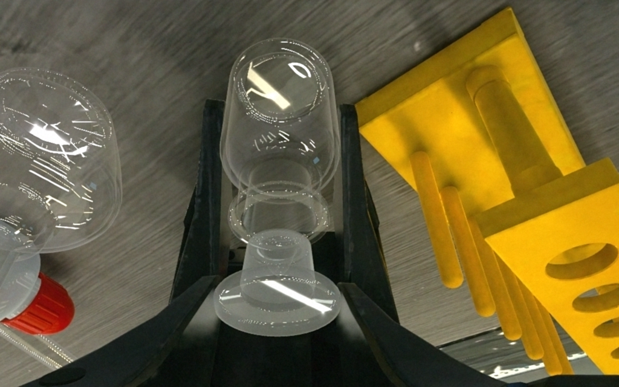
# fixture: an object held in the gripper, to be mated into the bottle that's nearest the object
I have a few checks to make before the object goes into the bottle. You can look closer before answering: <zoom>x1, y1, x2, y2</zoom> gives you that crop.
<zoom>210, 180, 380, 350</zoom>
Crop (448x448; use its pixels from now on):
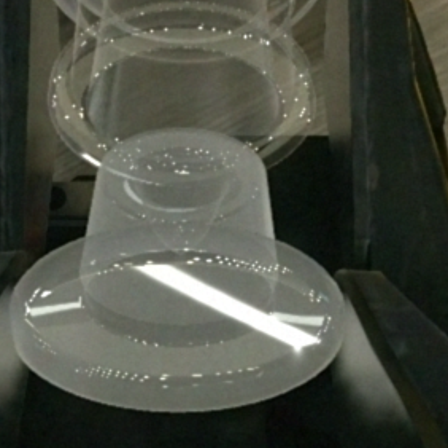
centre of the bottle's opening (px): (182, 114)
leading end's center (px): (182, 178)
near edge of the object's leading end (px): (183, 126)
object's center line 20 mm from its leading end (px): (178, 322)
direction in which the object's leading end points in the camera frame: [-0.02, -0.74, 0.67]
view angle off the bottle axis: 52.1 deg
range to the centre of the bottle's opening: 14.6 cm
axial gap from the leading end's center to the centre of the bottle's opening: 3.8 mm
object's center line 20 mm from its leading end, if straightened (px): (180, 322)
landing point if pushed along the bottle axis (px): (182, 154)
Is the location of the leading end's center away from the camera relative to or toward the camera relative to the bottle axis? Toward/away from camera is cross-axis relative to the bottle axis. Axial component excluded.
away
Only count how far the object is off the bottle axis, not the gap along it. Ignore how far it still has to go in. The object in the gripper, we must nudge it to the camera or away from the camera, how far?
To the camera, 8.4 mm.
